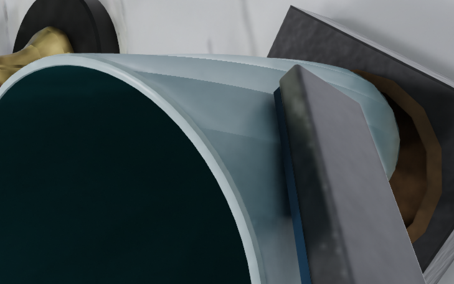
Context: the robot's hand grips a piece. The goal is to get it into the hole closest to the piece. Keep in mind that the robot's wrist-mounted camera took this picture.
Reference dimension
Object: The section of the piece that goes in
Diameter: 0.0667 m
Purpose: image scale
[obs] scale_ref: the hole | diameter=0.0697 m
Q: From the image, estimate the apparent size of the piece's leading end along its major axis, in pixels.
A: 148 px
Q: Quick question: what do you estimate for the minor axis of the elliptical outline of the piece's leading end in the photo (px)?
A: 135 px
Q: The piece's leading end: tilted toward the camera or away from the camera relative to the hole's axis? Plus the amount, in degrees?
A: Away, 8 degrees
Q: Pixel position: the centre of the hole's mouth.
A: (340, 168)
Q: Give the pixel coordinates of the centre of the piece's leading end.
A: (324, 139)
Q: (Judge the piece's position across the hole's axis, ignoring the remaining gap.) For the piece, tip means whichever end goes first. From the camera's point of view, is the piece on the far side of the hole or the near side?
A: The far side
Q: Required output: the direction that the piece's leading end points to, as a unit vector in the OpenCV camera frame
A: [0.58, -0.21, 0.79]
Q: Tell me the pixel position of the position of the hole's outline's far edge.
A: (270, 168)
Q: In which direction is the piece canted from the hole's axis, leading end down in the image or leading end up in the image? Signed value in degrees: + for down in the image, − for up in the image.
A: -12
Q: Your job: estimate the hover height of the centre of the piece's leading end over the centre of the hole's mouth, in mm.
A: 7.3 mm
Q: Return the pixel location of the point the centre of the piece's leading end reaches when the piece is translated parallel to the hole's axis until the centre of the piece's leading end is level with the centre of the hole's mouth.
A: (333, 139)
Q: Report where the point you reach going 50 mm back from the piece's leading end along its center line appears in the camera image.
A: (264, 169)
